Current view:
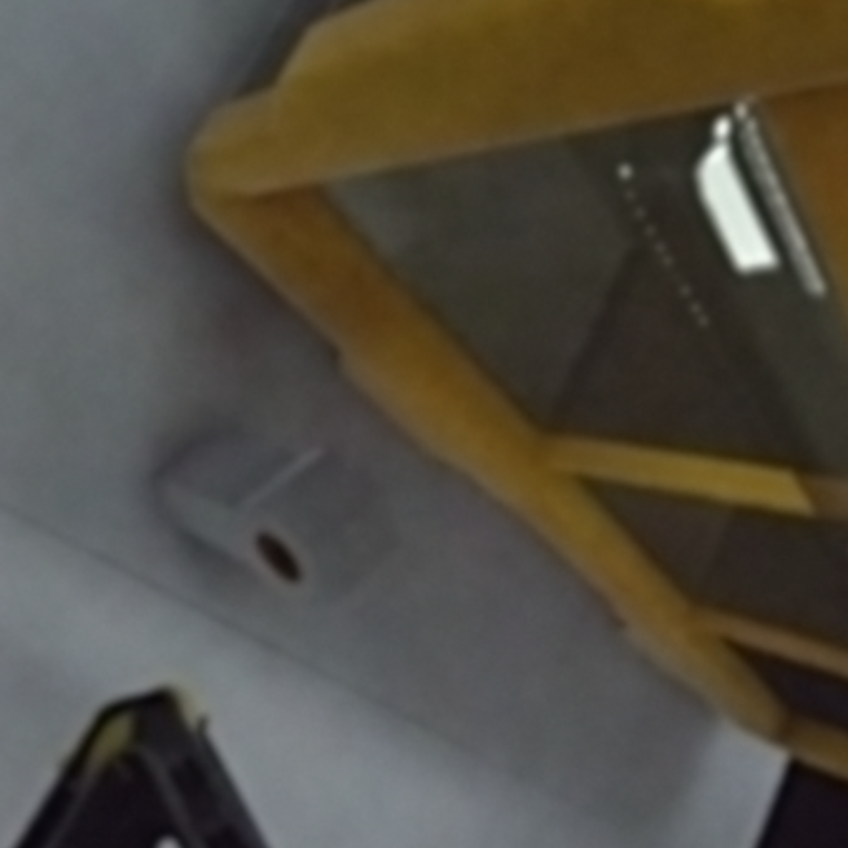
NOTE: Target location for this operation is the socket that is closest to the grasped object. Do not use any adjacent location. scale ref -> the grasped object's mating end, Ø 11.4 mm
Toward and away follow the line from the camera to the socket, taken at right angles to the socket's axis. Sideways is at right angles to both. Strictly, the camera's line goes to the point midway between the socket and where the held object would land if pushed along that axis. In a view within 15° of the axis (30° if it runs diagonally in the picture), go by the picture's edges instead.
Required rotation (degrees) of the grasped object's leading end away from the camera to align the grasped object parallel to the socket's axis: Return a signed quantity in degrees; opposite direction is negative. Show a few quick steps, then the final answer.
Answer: If it were straight, the grasped object would be seen about 76° from end-on
It's seen about 78° from end-on
Its tail end leans 78 - 76 = 2° farther from the camera, so its leading end points closer to the camera
Answer: 2

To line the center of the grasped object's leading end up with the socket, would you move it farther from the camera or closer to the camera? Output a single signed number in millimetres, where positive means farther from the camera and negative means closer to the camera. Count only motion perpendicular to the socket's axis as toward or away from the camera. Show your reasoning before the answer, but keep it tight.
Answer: Leading end at (189, 695), socket at (277, 557)
Gap along the axis ≈ 31.7 mm
Pushed straight in, it lands at (315, 585)
Its miss has a component of 9.5 px closer to the camera
Scale that way ≈ 2.22 px/mm
Offset = 9.5 / 2.22 = 4.3 mm
Answer: 4.3

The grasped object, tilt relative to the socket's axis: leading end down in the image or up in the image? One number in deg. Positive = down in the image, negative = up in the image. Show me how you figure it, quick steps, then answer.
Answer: Leading end at (189, 695)
10 mm back along its center line: (145, 734)
If it were straight, that would be at (145, 734)
The difference has a component of 0.5 px down in the image
At about 6.29 px/mm, that's 0.5 / 6.29 = 0.1 mm
Its tail end leans asin(0.1 / 10) = 1° that way, so its leading end points up in the image
Answer: -1

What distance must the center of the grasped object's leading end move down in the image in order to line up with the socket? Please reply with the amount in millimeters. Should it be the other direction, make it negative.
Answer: -8.3

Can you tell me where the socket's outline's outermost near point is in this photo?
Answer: (287, 548)

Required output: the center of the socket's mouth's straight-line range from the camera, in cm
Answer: 15.5 cm
